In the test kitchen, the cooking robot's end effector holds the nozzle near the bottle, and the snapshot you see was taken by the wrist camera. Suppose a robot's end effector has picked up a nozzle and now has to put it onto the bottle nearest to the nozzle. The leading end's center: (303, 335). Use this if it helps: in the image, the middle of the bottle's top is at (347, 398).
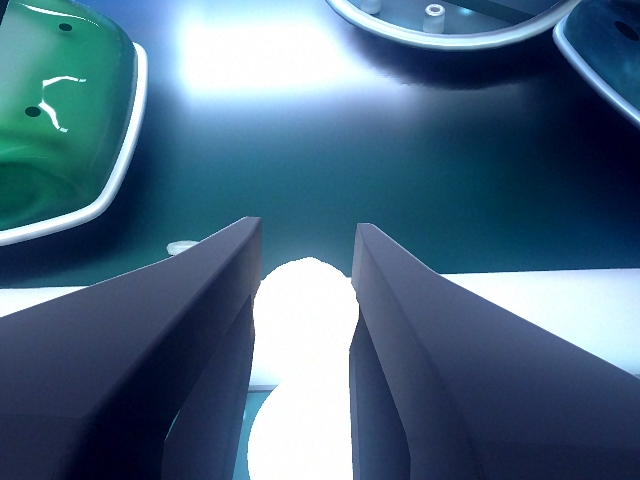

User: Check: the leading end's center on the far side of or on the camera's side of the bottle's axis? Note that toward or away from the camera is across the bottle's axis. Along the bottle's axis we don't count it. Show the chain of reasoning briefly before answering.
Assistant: Leading end at (303, 335), bottle at (347, 398)
Gap along the axis ≈ 18.6 mm
Pushed straight on, it lands at (309, 382)
Its miss has a component of 18.2 px away from the camera
Scale that way ≈ 4.64 px/mm
Offset = 18.2 / 4.64 = 3.9 mm
Final answer: Far side

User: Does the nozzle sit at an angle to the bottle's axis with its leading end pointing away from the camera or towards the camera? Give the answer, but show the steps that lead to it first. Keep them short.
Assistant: Leading end at (303, 335)
30 mm back along its center line: (302, 283)
If it were straight, that would be at (292, 229)
The difference has a component of 48.7 px towards the camera
At about 5.68 px/mm, that's 48.7 / 5.68 = 8.6 mm
Its top leans asin(8.6 / 30) = 17° that way, so its leading end points away from the camera
Final answer: Away

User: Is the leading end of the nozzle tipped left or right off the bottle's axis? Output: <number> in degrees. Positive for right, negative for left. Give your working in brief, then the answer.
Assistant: Leading end at (303, 335)
30 mm back along its center line: (302, 283)
If it were straight, that would be at (292, 229)
The difference has a component of 8.3 px right
At about 7.13 px/mm, that's 8.3 / 7.13 = 1.2 mm
Its top leans asin(1.2 / 30) = 2° that way, so its leading end points left
Final answer: -2
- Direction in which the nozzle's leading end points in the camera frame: [-0.02, 0.37, 0.93]
